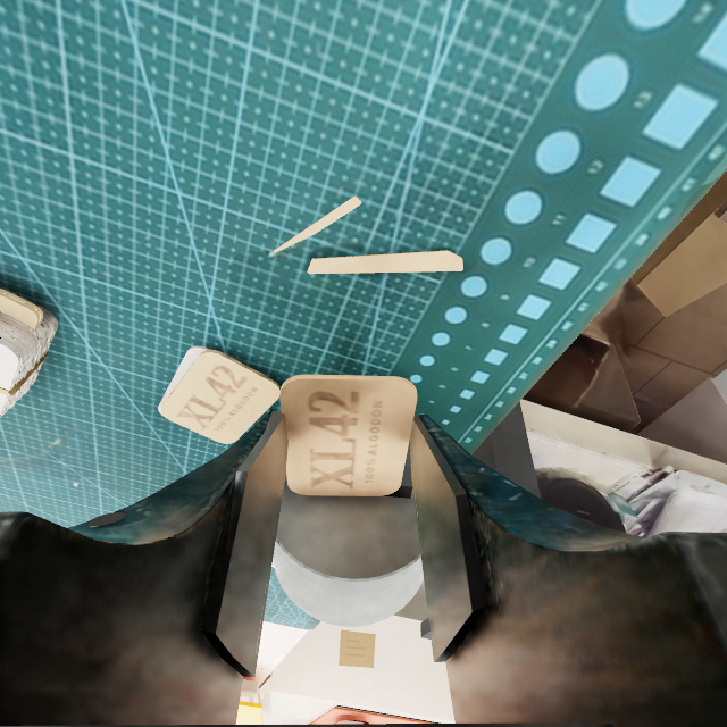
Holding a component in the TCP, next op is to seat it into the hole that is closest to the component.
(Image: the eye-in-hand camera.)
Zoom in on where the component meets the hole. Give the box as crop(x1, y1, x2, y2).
crop(230, 330, 470, 570)
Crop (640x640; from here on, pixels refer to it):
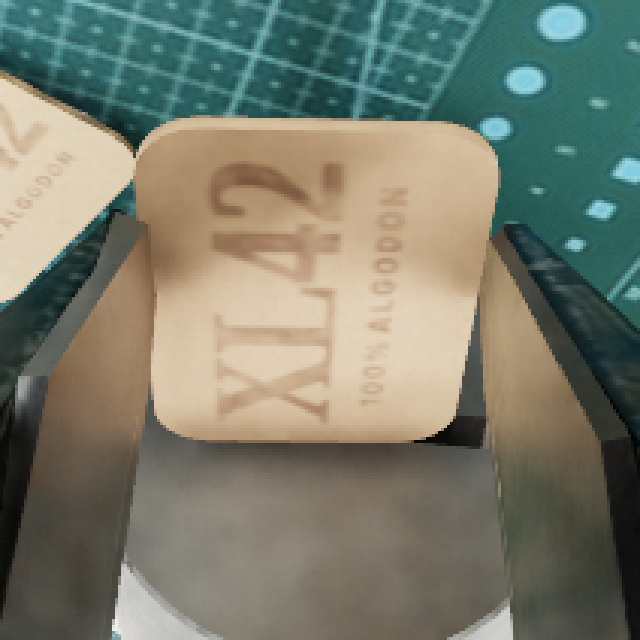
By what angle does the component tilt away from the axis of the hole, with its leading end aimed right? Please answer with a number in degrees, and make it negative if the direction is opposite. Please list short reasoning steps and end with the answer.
Leading end at (304, 435)
50 mm back along its center line: (317, 184)
If it were straight, that would be at (314, 194)
The difference has a component of 2.3 px right
At about 9.07 px/mm, that's 2.3 / 9.07 = 0.3 mm
Its back end leans asin(0.3 / 50) = 0° that way
Answer: 0
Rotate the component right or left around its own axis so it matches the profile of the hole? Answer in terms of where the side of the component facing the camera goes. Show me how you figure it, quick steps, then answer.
Across its leading end, its midline runs from (180, 434) to (426, 436)
Matched to the hole, that would run from (182, 424) to (427, 446)
So it's rolled about 5° right
Answer: left
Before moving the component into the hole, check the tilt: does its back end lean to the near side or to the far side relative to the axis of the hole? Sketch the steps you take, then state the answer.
If it were straight, the component would be seen about 31° from end-on
It's seen about 32° from end-on
Its back end leans 32 - 31 = 1° to the far side, so its leading end points to the near side
Answer: far side
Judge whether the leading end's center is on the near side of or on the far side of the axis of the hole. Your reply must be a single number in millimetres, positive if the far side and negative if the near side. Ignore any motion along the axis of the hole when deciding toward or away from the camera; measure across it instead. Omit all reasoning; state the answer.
-3.6
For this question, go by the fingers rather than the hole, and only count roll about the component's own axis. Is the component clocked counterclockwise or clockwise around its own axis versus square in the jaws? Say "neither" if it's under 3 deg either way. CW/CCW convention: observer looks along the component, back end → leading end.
neither
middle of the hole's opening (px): (334, 419)
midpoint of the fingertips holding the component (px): (314, 212)
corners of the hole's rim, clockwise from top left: (183, 390), (488, 417), (488, 449), (177, 421)
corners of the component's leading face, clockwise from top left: (181, 429), (426, 431), (427, 442), (180, 440)
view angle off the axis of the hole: 31 deg
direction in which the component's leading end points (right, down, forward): [-0.06, 0.74, 0.67]
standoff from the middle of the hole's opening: 1.3 mm
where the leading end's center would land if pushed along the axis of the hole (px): (304, 440)
